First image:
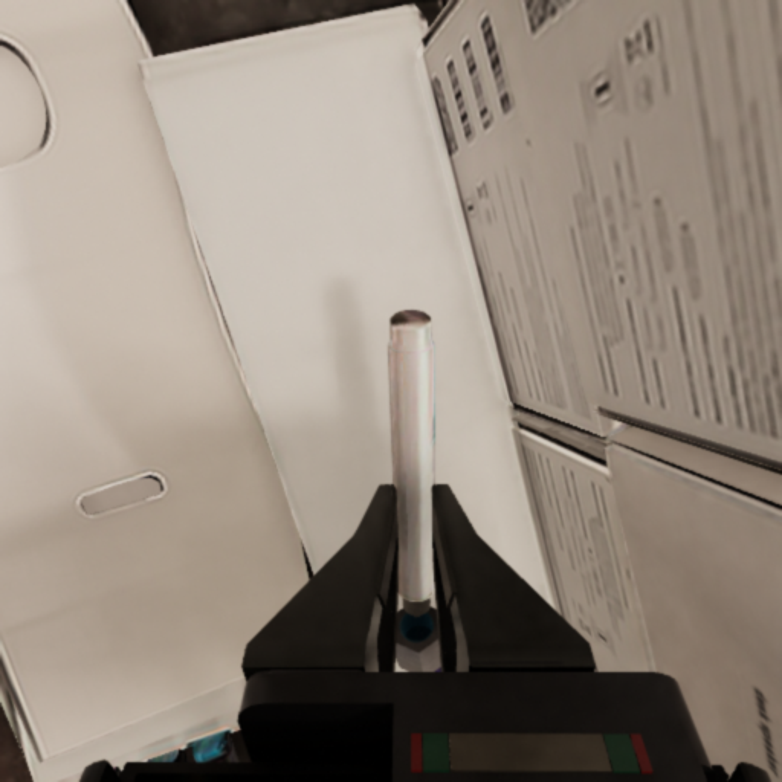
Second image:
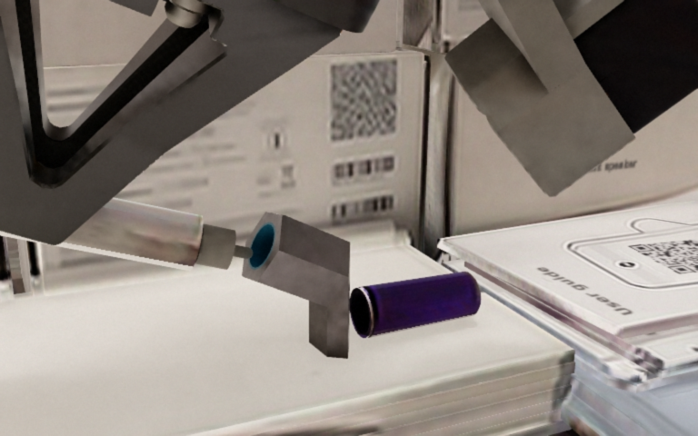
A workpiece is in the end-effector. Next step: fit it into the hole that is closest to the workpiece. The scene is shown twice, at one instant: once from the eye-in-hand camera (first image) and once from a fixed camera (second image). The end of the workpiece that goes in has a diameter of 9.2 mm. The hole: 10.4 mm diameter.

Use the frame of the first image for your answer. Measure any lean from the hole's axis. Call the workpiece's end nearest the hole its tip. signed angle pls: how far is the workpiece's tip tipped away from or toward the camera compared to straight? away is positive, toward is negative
-13°
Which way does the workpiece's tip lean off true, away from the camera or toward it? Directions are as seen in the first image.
Toward
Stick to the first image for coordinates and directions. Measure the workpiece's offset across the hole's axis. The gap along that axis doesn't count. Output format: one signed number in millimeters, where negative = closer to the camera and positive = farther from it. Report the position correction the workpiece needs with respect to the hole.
-3.0
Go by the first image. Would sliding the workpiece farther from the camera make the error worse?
Yes
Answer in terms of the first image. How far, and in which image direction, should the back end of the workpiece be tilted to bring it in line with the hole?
7° to the left
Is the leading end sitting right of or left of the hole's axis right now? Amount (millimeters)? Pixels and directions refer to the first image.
Right, 0.6 mm
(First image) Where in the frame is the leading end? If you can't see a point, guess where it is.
(416, 616)
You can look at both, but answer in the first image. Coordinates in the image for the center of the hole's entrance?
(416, 625)
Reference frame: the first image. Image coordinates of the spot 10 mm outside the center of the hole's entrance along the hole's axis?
(413, 610)
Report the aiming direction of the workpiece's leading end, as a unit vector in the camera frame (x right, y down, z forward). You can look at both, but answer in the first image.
[0.04, 0.89, 0.45]
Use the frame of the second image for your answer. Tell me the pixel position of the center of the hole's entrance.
(261, 245)
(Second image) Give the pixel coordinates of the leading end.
(252, 254)
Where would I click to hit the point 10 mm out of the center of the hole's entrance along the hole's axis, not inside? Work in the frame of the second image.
(223, 231)
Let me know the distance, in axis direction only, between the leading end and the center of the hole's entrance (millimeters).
0.6 mm
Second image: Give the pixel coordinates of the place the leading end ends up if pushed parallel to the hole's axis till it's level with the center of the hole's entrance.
(254, 254)
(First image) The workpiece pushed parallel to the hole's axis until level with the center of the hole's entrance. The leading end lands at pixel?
(417, 616)
